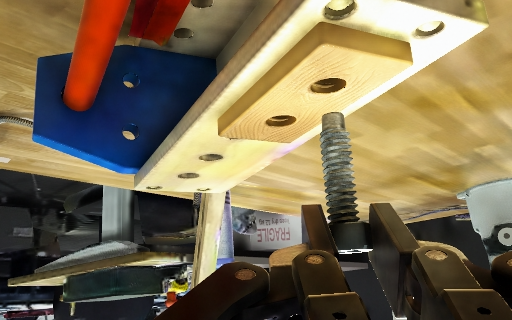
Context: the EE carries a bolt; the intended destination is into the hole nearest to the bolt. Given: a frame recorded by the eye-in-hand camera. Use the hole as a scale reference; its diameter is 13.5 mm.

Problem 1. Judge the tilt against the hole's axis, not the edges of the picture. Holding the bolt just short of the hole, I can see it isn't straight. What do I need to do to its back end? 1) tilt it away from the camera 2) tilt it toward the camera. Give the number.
2
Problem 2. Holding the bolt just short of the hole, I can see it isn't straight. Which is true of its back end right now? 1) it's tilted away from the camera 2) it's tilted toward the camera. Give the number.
1
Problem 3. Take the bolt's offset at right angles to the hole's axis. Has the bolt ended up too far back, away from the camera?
Yes
